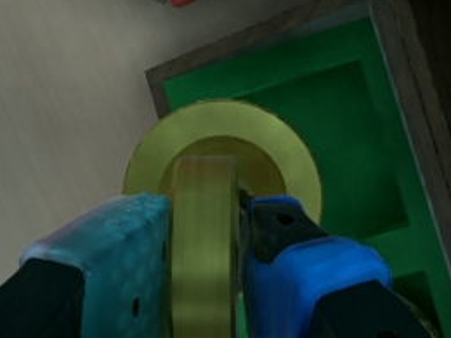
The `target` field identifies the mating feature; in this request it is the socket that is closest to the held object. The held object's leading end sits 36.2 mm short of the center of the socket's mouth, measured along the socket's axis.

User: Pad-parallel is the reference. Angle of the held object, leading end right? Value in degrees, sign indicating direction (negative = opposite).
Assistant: 0
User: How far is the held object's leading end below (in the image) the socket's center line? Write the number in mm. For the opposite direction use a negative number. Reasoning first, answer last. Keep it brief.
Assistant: Leading end at (223, 195), socket at (299, 165)
Gap along the axis ≈ 36.2 mm
Pushed straight in, it lands at (251, 180)
Its miss has a component of 15.5 px down in the image
Scale that way ≈ 4.04 px/mm
Offset = 15.5 / 4.04 = 3.8 mm
Answer: 3.8
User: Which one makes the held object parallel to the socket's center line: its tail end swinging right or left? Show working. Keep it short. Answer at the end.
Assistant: Leading end at (223, 195)
50 mm back along its center line: (211, 246)
If it were straight, that would be at (158, 230)
The difference has a component of 51.1 px right
At about 6.71 px/mm, that's 51.1 / 6.71 = 7.6 mm
Its tail end leans asin(7.6 / 50) = 9° that way, so its leading end points left
Answer: left
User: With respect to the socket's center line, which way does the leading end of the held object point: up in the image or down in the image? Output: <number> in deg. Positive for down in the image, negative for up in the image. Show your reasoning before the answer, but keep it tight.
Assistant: Leading end at (223, 195)
50 mm back along its center line: (211, 246)
If it were straight, that would be at (158, 230)
The difference has a component of 15.0 px down in the image
At about 6.86 px/mm, that's 15.0 / 6.86 = 2.2 mm
Its tail end leans asin(2.2 / 50) = 3° that way, so its leading end points up in the image
Answer: -3
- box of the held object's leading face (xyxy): [126, 98, 320, 291]
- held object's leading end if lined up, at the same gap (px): (282, 177)
